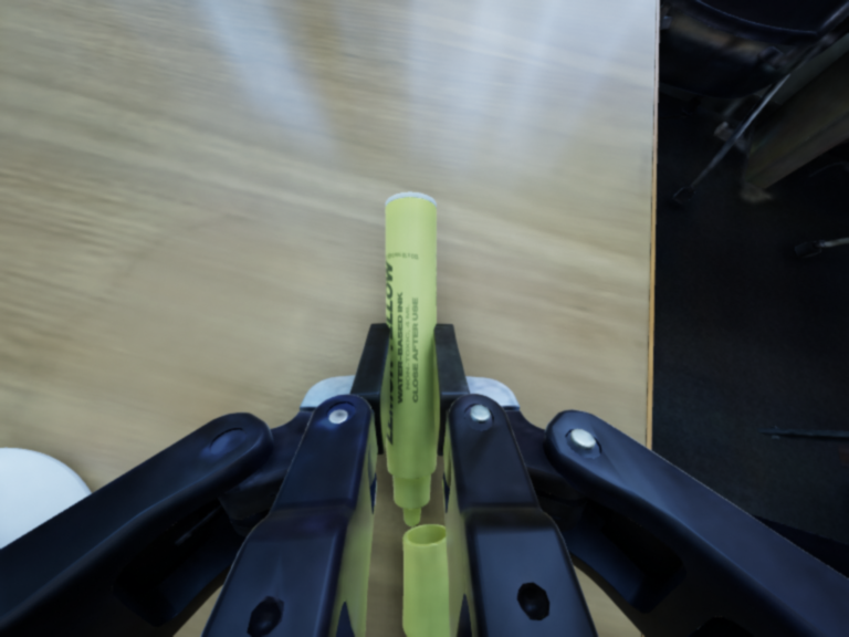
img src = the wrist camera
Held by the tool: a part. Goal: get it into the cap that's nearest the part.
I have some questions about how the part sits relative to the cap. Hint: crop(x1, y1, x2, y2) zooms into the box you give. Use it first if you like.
crop(320, 430, 480, 590)
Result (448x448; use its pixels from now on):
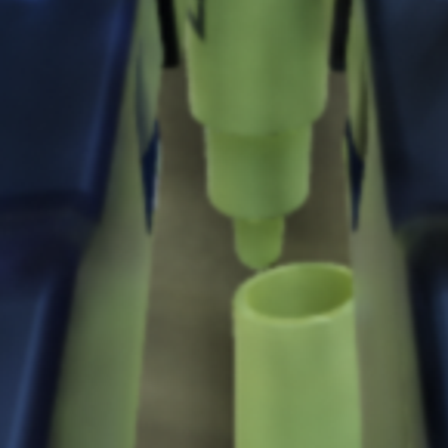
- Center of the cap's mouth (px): (300, 290)
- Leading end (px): (258, 270)
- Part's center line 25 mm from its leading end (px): (258, 53)
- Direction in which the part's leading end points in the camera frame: [0.01, 1.00, -0.07]
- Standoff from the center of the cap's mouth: 2.5 mm
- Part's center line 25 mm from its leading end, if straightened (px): (245, 42)
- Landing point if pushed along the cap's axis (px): (260, 294)
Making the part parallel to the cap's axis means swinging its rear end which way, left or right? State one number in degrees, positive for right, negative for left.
-4
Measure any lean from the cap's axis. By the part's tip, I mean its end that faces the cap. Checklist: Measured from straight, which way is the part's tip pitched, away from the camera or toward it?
The tip is pitched 13° away from the camera.
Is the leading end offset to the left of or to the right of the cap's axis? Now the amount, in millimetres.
Left, 4.8 mm
